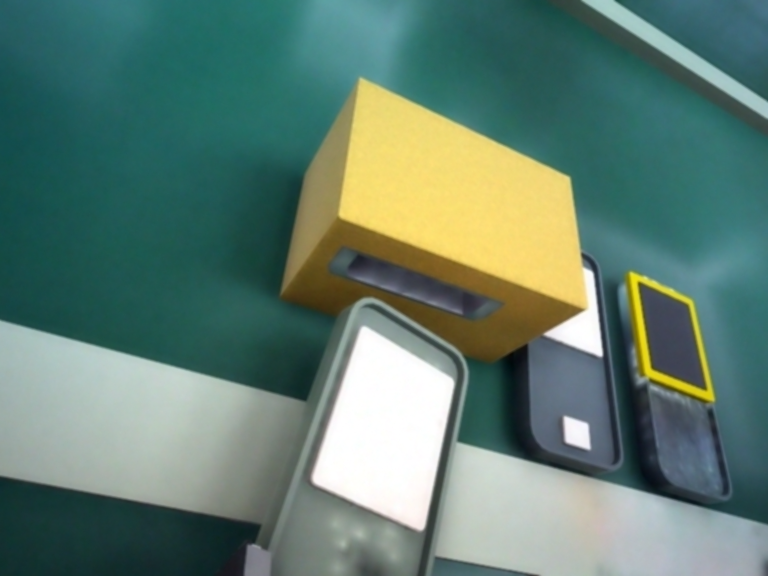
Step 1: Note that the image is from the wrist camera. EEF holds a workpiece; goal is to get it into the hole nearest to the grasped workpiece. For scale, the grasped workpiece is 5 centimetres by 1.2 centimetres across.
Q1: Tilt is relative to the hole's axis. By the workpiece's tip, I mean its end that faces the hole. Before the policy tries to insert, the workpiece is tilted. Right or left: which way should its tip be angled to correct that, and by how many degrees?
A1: Left, 10 degrees
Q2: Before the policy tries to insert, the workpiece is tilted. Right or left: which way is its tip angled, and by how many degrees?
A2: Right, 10 degrees
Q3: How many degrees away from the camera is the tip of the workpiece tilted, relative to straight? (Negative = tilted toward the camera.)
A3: 2°
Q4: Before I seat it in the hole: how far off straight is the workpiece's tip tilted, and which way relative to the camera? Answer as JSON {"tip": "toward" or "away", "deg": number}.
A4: {"tip": "away", "deg": 2}
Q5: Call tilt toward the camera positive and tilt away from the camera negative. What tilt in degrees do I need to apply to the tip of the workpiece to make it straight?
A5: +2°
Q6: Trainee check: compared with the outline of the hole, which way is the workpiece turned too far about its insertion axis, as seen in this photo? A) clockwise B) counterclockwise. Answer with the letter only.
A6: A
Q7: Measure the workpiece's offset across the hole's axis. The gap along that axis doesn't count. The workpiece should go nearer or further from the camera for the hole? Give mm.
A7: Nearer, 3.5 mm.
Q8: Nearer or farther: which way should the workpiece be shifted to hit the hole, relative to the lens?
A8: Nearer
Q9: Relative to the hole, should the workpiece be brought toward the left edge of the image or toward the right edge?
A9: It should be brought toward the right edge.
